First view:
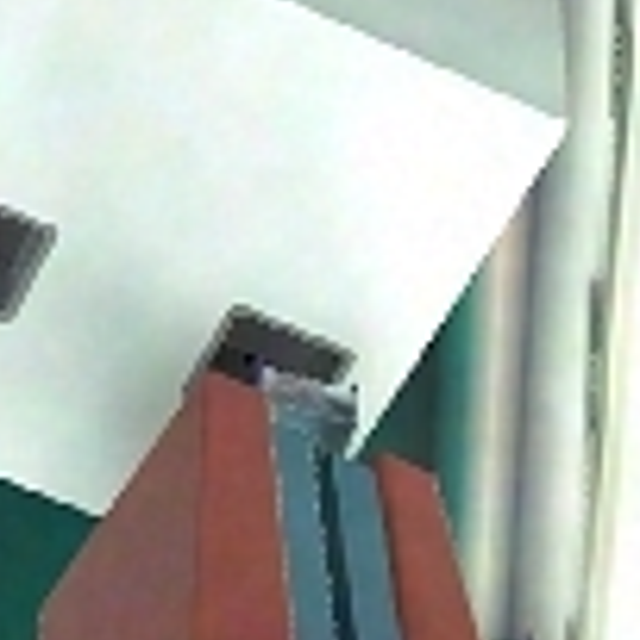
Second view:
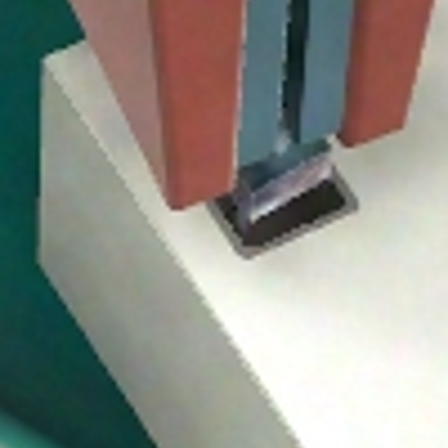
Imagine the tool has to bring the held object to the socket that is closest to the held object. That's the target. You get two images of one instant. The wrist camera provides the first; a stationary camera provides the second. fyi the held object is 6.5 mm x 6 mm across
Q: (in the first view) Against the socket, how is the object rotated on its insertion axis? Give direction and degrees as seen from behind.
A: Anticlockwise 5°

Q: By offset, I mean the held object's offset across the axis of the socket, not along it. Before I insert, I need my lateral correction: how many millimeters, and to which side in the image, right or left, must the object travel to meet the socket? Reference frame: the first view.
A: 2 mm, left
